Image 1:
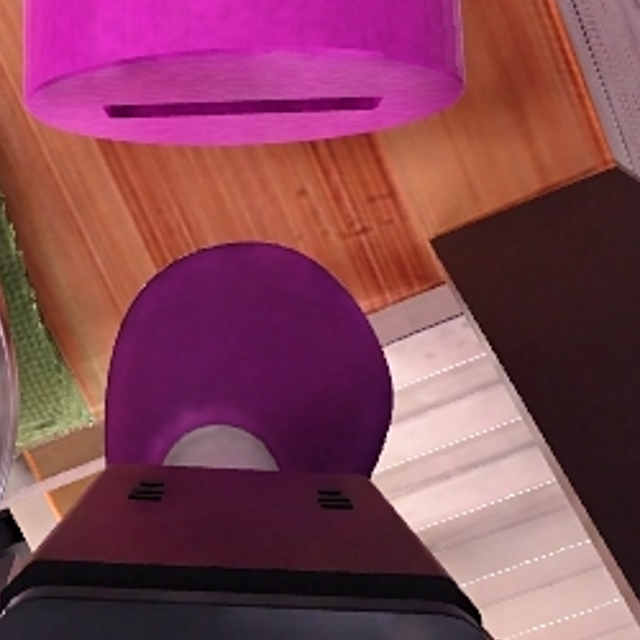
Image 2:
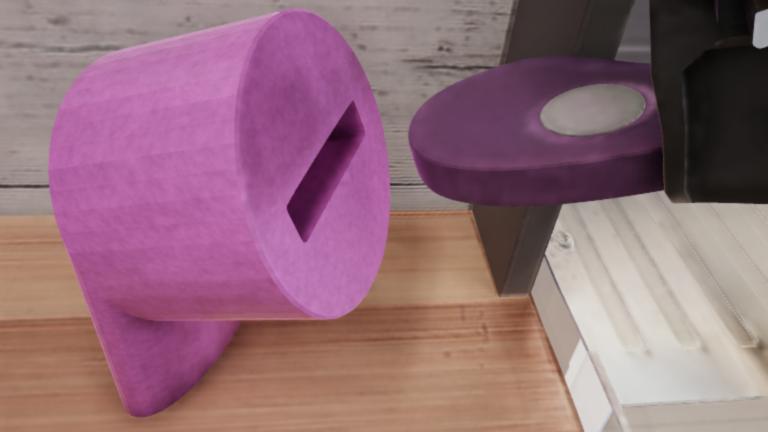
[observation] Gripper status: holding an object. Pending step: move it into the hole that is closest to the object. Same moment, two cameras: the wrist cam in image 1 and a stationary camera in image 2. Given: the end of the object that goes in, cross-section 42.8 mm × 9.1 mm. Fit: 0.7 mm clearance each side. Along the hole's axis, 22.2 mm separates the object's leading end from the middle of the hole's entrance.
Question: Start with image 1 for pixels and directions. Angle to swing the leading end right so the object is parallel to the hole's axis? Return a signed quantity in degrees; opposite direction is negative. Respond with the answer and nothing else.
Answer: -2
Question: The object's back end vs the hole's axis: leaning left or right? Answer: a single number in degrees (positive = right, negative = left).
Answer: -2
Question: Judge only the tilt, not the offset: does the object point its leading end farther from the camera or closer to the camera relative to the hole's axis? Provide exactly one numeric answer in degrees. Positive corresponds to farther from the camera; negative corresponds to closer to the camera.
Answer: 0
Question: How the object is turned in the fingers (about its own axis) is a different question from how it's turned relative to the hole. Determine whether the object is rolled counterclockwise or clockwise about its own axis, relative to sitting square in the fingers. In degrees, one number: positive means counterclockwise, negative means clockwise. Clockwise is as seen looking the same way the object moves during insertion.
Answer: 0
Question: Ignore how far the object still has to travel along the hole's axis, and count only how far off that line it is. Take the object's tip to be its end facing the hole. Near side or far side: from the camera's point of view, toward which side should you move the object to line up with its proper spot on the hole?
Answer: Far side
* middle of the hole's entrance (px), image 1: (241, 107)
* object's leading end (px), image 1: (247, 242)
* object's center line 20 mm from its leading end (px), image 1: (247, 373)
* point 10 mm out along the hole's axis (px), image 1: (243, 168)
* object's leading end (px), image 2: (415, 136)
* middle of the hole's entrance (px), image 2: (330, 165)
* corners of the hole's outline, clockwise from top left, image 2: (352, 98), (366, 133), (304, 245), (284, 206)
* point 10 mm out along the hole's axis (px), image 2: (370, 160)
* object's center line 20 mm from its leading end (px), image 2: (509, 125)
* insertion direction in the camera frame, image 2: [-0.91, 0.07, 0.40]
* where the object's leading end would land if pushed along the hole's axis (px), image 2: (324, 148)
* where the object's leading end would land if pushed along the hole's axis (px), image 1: (242, 101)
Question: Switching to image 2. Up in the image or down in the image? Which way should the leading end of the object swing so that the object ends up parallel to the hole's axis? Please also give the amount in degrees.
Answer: 1 deg down
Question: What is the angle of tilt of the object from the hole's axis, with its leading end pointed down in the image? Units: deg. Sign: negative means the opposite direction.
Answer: -1
